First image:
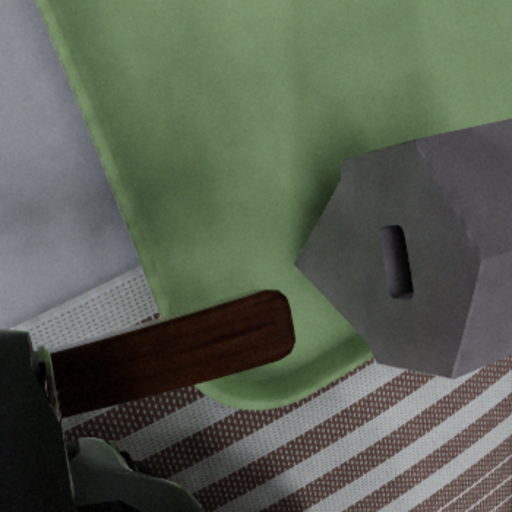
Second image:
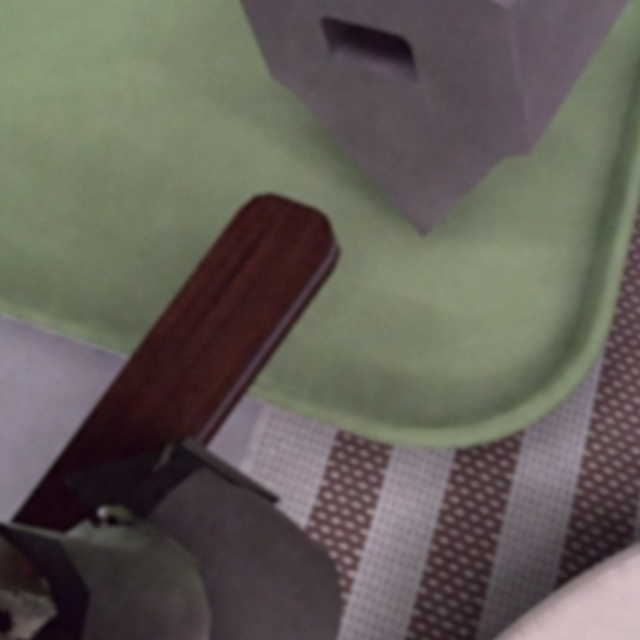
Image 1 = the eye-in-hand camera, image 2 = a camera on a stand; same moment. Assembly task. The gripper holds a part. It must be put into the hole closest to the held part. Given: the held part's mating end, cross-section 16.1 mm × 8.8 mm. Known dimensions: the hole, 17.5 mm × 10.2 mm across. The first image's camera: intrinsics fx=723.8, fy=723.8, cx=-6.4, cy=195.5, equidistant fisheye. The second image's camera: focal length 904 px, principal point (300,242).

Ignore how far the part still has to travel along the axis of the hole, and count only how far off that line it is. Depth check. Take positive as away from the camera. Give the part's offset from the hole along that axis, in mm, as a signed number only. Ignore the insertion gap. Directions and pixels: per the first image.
+5.5
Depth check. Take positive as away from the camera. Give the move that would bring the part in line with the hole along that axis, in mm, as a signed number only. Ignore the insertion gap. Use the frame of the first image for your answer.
-5.5
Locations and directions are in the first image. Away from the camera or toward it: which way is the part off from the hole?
away
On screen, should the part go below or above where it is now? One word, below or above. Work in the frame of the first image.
above
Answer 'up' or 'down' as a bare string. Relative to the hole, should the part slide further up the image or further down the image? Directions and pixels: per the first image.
up
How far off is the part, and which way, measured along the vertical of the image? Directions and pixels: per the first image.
5.2 mm toward the bottom
